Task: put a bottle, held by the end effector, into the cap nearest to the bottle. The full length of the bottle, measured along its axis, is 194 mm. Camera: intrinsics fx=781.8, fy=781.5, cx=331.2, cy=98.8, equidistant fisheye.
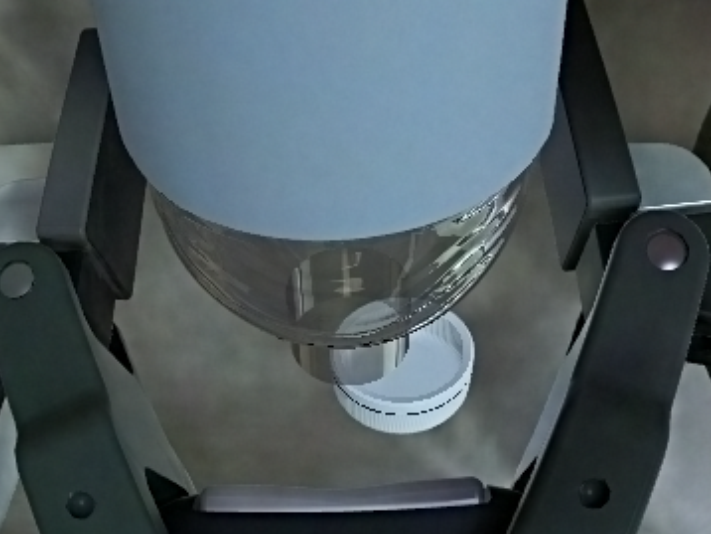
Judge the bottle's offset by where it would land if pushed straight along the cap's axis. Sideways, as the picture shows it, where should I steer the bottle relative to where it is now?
Further right

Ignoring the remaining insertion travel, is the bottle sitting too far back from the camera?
Yes.

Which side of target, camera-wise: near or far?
Far.
